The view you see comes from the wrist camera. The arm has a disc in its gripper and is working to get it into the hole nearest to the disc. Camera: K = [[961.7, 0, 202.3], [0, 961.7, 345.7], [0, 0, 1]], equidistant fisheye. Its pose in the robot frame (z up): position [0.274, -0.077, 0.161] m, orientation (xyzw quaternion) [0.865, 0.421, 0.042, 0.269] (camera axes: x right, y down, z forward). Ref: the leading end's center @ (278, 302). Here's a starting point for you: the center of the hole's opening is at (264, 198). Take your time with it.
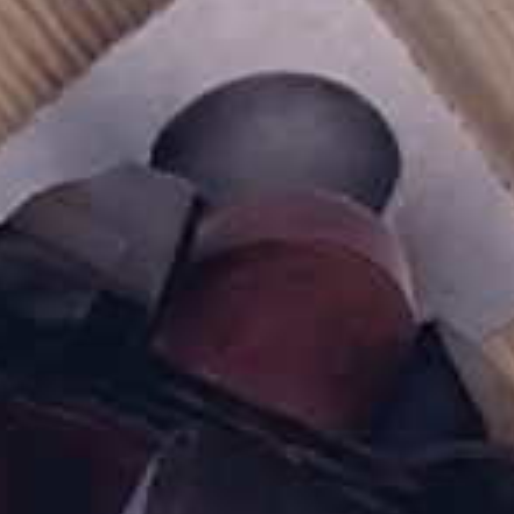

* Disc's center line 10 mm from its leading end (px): (274, 335)
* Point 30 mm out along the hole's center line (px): (240, 288)
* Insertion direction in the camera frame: [0.15, -0.50, 0.85]
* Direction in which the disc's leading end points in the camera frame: [0.13, -0.51, 0.85]
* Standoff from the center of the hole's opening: 7 mm
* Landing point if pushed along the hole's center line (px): (282, 282)

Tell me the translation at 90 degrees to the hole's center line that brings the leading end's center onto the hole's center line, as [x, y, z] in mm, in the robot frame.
[-12.5, 6.6, 0.0]

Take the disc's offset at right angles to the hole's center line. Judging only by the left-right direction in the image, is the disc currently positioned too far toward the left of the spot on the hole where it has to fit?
No

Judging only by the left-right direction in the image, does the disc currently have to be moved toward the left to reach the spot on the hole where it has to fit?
Yes

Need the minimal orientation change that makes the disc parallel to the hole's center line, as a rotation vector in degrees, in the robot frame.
[1, -1, 0]

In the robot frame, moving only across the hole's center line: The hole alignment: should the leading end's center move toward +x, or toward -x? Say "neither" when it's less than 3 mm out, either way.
-x

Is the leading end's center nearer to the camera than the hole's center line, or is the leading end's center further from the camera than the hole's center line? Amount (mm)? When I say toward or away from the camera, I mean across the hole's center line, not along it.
13 mm further

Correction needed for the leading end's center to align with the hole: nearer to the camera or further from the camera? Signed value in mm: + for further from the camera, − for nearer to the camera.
-13

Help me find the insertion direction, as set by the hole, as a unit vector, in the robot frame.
[0.00, 0.00, -1.00]
